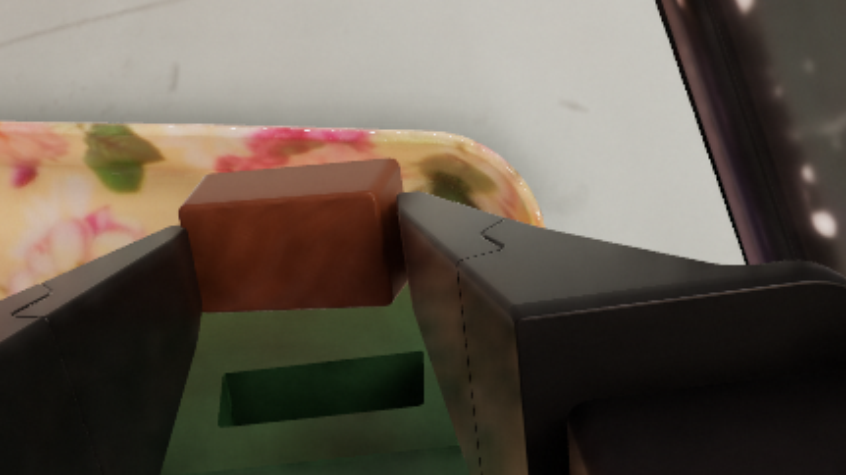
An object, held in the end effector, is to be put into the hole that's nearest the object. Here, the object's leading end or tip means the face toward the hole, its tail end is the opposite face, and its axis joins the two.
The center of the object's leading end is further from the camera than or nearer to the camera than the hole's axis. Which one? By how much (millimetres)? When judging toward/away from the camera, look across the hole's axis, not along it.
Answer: 0.3 mm nearer
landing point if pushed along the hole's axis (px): (321, 389)
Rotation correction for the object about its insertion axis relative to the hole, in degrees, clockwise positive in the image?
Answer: -12
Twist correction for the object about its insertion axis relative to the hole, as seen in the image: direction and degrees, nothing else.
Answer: counterclockwise 12°
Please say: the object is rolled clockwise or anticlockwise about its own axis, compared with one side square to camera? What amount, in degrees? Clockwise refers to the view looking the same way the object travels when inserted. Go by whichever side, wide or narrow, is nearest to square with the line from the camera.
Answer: 20 degrees clockwise
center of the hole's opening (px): (321, 388)
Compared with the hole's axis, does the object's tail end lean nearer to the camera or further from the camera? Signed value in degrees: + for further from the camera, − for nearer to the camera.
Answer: 5
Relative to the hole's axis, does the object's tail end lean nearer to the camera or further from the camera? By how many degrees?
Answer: 5 degrees further
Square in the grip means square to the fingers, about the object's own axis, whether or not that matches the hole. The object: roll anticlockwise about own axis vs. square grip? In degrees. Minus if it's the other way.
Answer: -13
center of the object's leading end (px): (305, 299)
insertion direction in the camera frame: [0.15, 0.94, 0.30]
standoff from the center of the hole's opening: 17.6 mm
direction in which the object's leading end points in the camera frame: [0.16, 0.97, 0.21]
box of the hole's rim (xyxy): [217, 351, 424, 426]
